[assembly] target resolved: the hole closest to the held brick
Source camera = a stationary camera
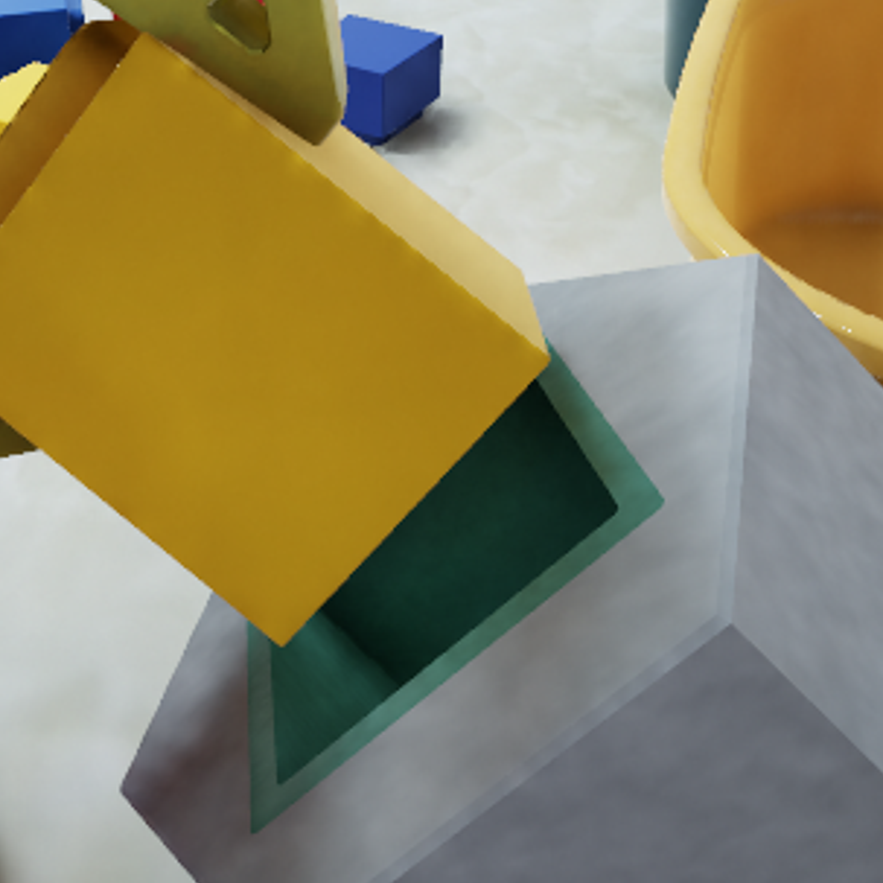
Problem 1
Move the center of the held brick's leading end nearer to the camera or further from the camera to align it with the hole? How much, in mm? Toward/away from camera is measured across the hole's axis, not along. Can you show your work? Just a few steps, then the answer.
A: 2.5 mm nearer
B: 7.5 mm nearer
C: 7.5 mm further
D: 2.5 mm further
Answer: Leading end at (414, 441), hole at (409, 540)
Gap along the axis ≈ 7.3 mm
Pushed straight in, it lands at (469, 494)
Its miss has a component of 12.5 px nearer to the camera
Scale that way ≈ 5.1 px/mm
Offset = 12.5 / 5.1 = 2.5 mm
Answer: D
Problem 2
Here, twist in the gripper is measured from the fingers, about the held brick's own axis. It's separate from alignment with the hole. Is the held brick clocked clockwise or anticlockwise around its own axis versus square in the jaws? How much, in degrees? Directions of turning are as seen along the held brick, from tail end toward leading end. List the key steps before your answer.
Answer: Across its leading end, its midline runs from (302, 563) to (535, 309)
Square in the fingers, that would run from (304, 556) to (536, 313)
So it's rolled about 5° anticlockwise
Answer: 5° anticlockwise
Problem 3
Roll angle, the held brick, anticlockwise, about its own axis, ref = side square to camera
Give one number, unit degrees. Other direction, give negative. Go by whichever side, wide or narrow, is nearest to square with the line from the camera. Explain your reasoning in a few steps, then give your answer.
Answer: Across its leading end, its midline runs from (302, 563) to (535, 309)
Square to the camera, that would run from (301, 580) to (527, 302)
So it's rolled about 16° clockwise
Answer: -16
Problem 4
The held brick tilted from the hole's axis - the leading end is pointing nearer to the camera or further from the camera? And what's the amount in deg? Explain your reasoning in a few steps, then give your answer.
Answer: If it were straight, the held brick would be seen about 67° from end-on
It's seen about 78° from end-on
Its tail end leans 78 - 67 = 11° further from the camera, so its leading end points nearer to the camera
Answer: 11° nearer
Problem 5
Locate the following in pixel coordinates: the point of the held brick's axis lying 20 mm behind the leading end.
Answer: (239, 299)
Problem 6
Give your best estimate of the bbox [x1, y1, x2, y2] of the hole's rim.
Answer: [265, 344, 620, 788]
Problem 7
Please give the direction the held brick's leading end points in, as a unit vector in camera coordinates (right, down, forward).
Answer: [0.78, 0.63, -0.02]
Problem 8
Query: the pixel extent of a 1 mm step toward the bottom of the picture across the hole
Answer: 10.9
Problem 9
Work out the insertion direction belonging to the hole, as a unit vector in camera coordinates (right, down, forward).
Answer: [0.71, 0.68, 0.18]
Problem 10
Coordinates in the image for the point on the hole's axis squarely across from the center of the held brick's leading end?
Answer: (354, 488)
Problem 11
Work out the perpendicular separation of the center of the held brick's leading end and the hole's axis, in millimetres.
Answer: 7.2
